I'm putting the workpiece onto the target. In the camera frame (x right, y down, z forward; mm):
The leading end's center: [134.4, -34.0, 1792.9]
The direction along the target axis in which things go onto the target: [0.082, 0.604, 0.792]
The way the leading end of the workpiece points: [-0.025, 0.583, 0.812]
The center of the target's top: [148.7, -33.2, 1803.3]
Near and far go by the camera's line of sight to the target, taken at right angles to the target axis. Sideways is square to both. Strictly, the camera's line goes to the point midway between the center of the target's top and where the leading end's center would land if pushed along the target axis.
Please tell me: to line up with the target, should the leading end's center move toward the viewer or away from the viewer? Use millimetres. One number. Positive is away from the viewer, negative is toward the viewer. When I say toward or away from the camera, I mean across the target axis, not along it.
6

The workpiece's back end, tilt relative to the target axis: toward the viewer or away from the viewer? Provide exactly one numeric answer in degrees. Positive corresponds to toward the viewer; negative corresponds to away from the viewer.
2

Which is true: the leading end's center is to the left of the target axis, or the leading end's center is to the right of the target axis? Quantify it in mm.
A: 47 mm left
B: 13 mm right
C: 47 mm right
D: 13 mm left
D

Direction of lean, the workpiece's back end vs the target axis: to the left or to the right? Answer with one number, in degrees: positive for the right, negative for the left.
6
